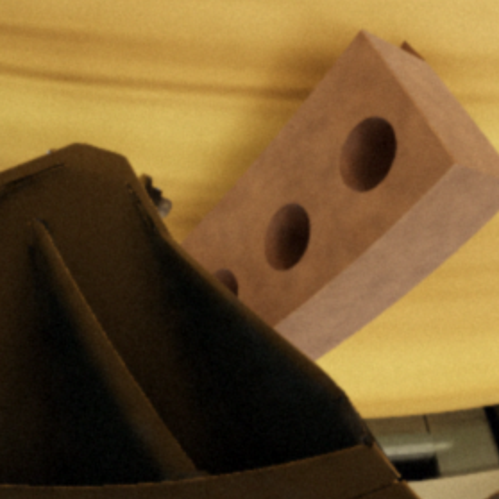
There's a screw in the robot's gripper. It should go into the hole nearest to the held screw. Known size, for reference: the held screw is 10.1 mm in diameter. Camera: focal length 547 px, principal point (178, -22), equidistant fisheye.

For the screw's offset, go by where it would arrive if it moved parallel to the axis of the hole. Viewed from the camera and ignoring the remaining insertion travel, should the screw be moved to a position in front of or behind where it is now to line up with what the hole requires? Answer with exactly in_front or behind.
in_front
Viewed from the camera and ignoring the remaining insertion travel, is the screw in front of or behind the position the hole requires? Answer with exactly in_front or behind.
behind
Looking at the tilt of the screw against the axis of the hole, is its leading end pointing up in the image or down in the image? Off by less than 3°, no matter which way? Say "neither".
down
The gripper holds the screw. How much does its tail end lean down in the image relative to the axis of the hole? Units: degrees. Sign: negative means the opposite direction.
-7
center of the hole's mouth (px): (286, 236)
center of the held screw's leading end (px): (168, 209)
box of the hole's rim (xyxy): [264, 202, 310, 271]
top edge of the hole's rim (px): (294, 202)
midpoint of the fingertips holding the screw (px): (56, 157)
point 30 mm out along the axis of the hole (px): (168, 208)
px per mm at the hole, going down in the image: 4.4
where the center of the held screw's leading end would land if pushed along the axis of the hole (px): (271, 234)
